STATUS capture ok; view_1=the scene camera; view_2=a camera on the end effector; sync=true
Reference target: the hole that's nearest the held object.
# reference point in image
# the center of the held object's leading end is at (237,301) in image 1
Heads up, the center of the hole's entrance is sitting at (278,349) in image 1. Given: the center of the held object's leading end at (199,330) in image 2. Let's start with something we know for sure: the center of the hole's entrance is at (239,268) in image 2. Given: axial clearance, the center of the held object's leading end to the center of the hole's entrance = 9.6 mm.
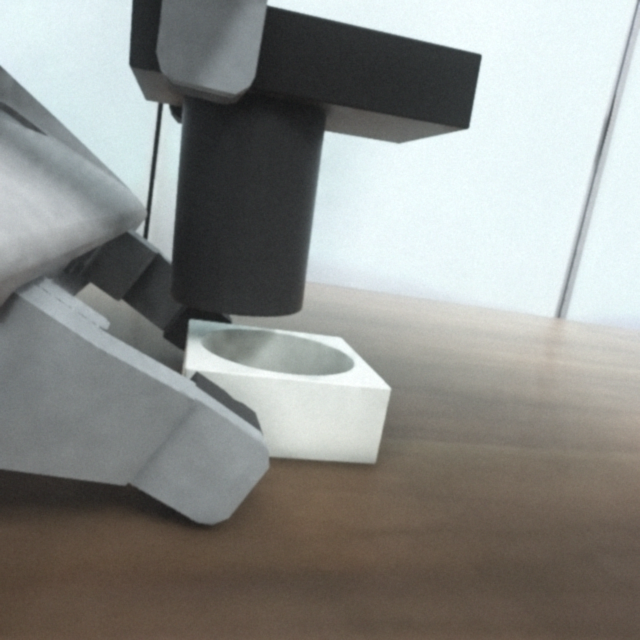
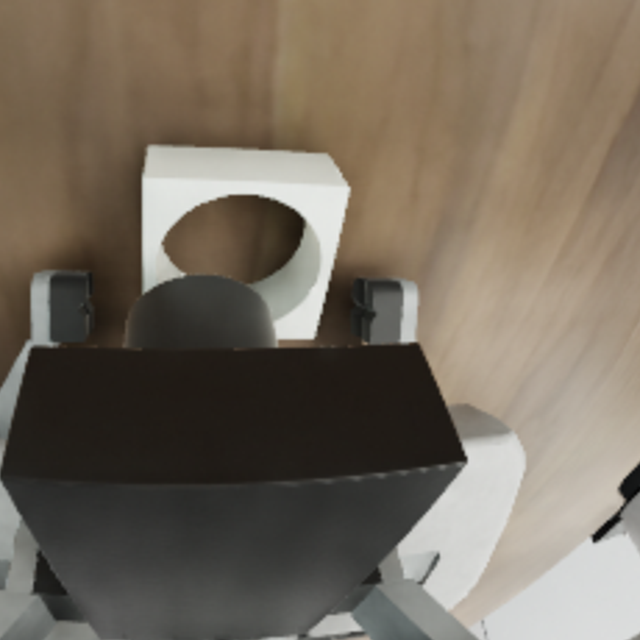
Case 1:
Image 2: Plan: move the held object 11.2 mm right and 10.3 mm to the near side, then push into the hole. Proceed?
No. Tilt the held object's back end 3° to the near side, pivoting on its leading end. Then make that move, and slide it straight in.
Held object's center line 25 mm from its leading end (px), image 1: (246,209)
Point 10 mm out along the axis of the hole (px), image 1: (284,313)
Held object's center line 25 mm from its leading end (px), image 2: (203,414)
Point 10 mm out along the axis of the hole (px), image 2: (243,294)
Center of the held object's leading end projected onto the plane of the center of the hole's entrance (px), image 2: (198,305)
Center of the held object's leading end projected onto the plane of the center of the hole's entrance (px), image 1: (231,335)
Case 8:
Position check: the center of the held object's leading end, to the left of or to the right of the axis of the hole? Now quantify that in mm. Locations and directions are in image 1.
13.1 mm left
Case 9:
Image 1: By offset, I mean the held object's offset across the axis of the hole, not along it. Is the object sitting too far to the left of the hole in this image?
Yes
